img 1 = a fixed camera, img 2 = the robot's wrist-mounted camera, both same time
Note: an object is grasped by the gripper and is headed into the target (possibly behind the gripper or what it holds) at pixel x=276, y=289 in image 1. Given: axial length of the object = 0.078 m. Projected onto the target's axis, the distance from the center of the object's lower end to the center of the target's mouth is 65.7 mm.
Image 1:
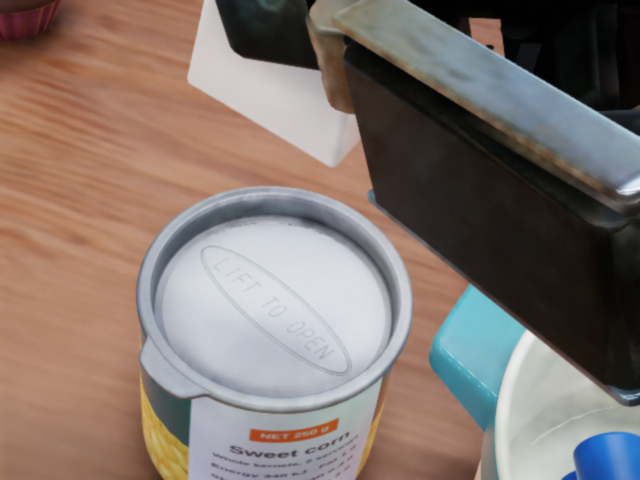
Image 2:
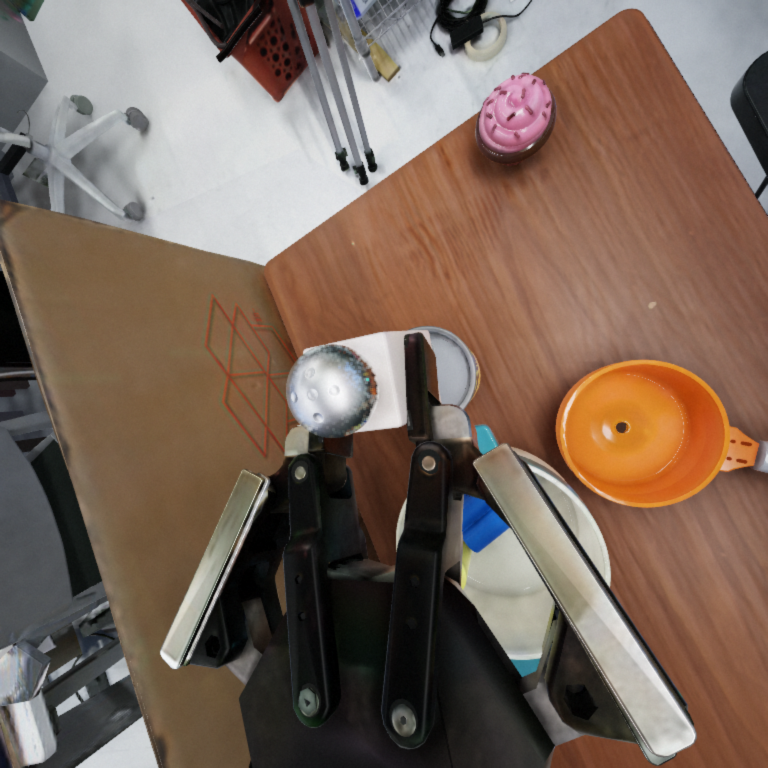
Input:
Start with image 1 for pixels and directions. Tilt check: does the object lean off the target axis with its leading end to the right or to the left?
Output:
left
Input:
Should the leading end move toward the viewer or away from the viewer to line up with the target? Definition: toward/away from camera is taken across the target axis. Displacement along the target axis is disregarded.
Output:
toward
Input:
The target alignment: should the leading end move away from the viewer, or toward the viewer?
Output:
toward
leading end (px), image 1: (306, 78)
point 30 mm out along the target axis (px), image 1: (286, 208)
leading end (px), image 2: (399, 374)
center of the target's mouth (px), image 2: (423, 376)
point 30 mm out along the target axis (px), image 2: (411, 377)
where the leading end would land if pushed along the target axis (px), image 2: (429, 374)
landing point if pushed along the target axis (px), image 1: (282, 277)
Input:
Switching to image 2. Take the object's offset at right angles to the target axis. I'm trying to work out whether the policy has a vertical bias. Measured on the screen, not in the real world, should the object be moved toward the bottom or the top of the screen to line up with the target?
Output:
Bottom
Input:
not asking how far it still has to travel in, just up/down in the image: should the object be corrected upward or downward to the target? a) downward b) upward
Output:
a
